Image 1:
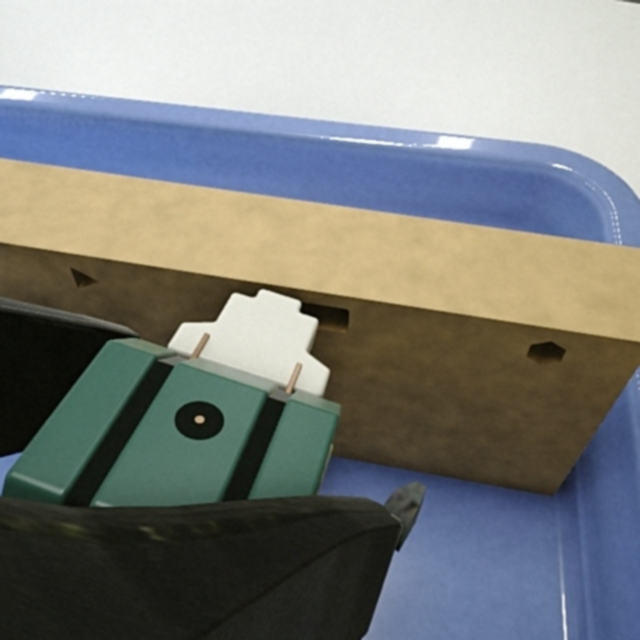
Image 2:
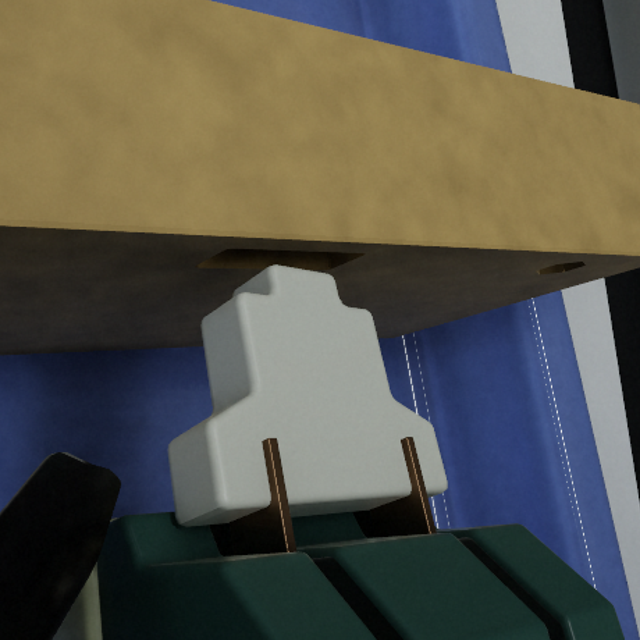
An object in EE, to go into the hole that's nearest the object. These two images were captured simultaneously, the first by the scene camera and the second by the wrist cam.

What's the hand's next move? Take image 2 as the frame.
Swing the object's back end 4° to the left and 12° further from the camera, pivoting on its leading end. Twist it 8° anticlockwise, as seen from its back end. Shift the object 8.6 mm further from the camera. Then slide it straight in.

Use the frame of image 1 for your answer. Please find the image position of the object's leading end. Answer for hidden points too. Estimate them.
[279, 307]

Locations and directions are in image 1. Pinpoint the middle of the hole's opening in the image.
[305, 314]

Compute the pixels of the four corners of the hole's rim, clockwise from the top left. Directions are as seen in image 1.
[261, 295], [349, 309], [347, 333], [263, 319]

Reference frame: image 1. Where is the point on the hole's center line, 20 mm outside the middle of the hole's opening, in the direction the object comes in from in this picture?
[286, 383]

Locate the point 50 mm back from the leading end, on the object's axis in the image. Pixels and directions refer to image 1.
[194, 480]

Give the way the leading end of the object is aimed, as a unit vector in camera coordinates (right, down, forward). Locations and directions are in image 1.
[0.25, -0.61, 0.75]

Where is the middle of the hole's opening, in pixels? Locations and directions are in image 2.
[282, 260]

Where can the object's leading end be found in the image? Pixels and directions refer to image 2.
[282, 281]

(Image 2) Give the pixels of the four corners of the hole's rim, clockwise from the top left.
[192, 267], [227, 248], [368, 253], [328, 270]

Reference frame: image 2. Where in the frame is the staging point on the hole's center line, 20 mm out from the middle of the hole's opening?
[302, 418]

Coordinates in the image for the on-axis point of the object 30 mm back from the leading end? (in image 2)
[334, 548]

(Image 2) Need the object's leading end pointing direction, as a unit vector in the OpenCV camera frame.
[-0.20, -0.88, 0.43]

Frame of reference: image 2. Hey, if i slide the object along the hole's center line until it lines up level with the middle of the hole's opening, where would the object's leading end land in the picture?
[278, 244]

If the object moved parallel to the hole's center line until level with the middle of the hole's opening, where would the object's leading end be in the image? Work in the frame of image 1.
[283, 292]

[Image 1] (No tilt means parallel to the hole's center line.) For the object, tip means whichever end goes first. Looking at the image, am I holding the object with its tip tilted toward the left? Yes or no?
No
